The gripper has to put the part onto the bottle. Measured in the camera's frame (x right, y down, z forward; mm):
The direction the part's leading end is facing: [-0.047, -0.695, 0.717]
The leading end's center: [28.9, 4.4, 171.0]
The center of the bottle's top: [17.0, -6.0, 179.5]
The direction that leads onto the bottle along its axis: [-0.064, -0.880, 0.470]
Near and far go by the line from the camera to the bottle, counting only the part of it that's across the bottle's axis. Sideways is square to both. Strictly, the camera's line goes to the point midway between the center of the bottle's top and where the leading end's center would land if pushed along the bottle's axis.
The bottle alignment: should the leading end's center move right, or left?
Left

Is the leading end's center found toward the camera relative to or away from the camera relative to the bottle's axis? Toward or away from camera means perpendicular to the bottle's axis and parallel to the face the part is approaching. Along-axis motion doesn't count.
Toward

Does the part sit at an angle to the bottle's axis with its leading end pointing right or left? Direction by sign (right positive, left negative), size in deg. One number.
-2

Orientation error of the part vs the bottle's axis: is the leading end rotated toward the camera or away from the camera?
Away
